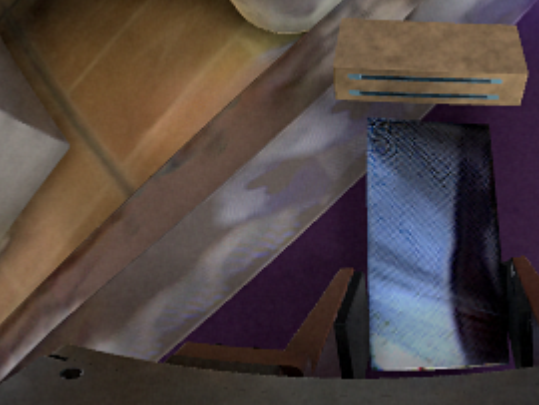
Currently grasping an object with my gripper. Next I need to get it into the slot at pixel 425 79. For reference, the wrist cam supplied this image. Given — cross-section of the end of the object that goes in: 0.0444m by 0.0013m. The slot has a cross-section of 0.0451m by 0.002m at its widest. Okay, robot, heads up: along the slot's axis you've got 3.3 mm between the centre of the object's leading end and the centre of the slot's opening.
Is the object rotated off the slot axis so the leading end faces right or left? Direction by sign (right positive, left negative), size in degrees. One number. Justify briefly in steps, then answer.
Leading end at (428,120)
50 mm back along its center line: (435,254)
If it were straight, that would be at (432,241)
The difference has a component of 2.7 px right
At about 3.31 px/mm, that's 2.7 / 3.31 = 0.8 mm
Its tail end leans asin(0.8 / 50) = 1° that way, so its leading end points left
So: -1

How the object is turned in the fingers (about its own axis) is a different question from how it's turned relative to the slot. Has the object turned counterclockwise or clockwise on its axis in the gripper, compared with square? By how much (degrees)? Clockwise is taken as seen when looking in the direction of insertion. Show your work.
Across its leading end, its midline runs from (366,117) to (488,121)
Square in the fingers, that would run from (367,123) to (490,115)
So it's rolled about 11° clockwise
So: clockwise, 11°

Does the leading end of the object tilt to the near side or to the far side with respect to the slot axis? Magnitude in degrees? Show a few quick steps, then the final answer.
Leading end at (428,120)
50 mm back along its center line: (435,254)
If it were straight, that would be at (432,241)
The difference has a component of 16.3 px to the far side
At about 1.55 px/mm, that's 16.3 / 1.55 = 10.5 mm
Its tail end leans asin(10.5 / 50) = 12° that way, so its leading end points to the near side
So: near side, 12°

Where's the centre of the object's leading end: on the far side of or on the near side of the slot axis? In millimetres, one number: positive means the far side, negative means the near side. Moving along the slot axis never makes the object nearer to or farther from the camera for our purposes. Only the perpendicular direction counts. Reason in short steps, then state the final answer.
Leading end at (428,120), slot at (425,79)
Gap along the axis ≈ 3.3 mm
Pushed straight in, it lands at (428,113)
Its miss has a component of 34.2 px to the far side
Scale that way ≈ 2.01 px/mm
Offset = 34.2 / 2.01 = 17.0 mm
So: 17.0

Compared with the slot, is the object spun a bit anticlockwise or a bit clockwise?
clockwise

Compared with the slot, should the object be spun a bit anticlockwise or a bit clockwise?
anticlockwise

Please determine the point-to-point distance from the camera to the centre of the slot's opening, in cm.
18.4 cm
